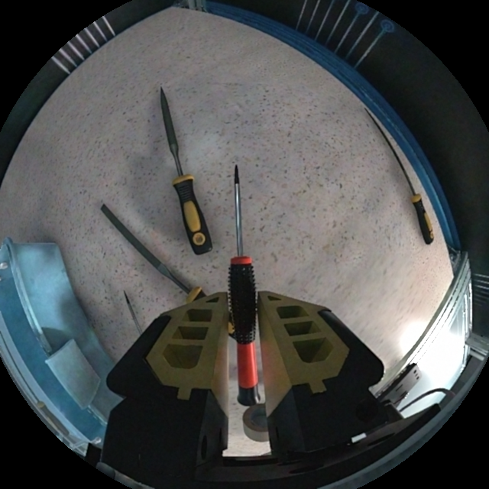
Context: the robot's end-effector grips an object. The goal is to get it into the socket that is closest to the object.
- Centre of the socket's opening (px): (262, 416)
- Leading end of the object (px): (248, 399)
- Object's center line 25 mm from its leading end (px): (247, 372)
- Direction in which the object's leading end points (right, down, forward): [0.05, 1.00, -0.02]
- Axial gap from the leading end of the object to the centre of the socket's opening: 32 mm
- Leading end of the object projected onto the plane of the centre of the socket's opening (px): (250, 423)

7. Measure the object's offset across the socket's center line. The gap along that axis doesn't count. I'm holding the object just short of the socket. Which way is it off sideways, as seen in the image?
Left.

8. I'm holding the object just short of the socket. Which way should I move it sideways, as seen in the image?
Right.

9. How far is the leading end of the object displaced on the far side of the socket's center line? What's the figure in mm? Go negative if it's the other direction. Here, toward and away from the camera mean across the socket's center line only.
-6

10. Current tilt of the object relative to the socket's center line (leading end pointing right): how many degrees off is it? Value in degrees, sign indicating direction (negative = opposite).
+1

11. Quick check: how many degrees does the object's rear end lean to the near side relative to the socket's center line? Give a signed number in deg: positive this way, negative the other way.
-4

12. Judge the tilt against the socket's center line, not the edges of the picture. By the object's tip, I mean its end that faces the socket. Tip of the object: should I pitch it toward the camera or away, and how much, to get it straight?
Away, 4°
